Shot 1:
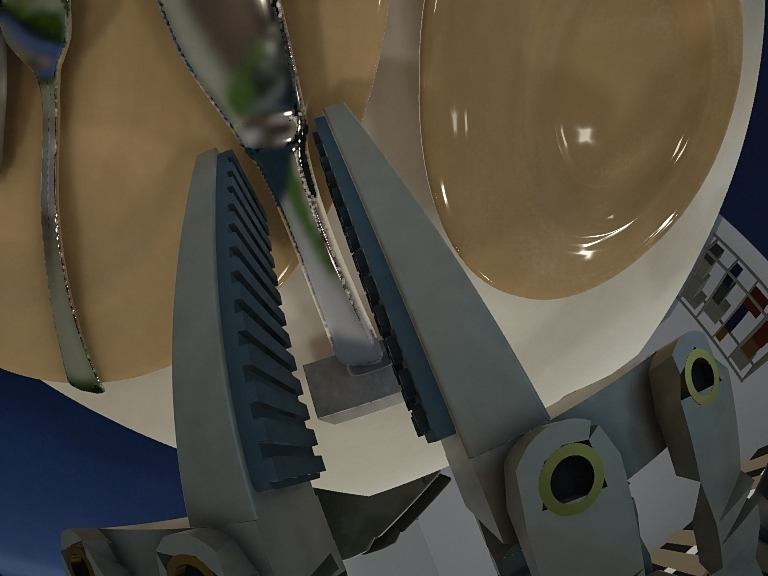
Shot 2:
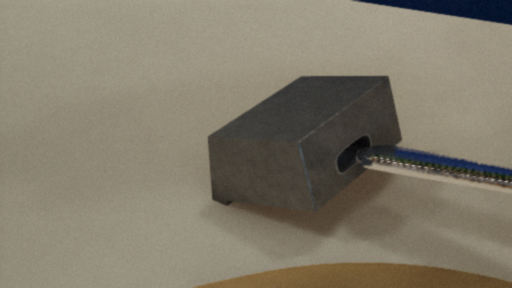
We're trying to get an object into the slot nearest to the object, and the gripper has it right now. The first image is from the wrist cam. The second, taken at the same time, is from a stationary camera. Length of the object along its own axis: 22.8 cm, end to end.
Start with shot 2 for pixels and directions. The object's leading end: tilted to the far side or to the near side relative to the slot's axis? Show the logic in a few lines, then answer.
If it were straight, the object would be seen about 55° from end-on
It's seen about 60° from end-on
Its rear end leans 60 - 55 = 5° to the far side, so its leading end points to the near side
Answer: near side
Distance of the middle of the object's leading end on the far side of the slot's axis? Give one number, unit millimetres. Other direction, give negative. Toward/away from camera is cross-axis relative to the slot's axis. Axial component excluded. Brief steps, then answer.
Shot 2: leading end at (361, 152), slot at (354, 153)
Shot 1: leading end at (362, 362), slot at (371, 363)
Let g be the gap along the axis, d the offset away from shot 2's camera, and s the offset downward in shot 2
s ≈ -0.3 mm
In shot 2 it looks 2.7 mm out along the axis: 0.82 g + 0.58 d = 2.7
In shot 1 it looks -3.7 mm across the axis (right is positive): -0.9 d + 0.43 s = -3.7
Solving: g = 0.5 mm, d = 4.0 mm
Answer: 4.0
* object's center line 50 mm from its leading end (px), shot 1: (339, 306)
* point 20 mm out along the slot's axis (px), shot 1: (368, 350)
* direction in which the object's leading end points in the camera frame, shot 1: [0.09, 0.55, 0.83]
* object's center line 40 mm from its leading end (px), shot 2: (465, 172)
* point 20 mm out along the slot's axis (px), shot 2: (402, 156)
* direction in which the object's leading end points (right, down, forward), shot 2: [-0.78, -0.16, 0.60]
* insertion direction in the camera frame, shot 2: [-0.75, -0.05, 0.67]
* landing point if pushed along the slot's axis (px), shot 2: (360, 152)
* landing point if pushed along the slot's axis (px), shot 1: (362, 362)
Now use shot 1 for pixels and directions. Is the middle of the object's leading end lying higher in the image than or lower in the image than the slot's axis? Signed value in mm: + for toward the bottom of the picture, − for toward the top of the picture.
-0.3
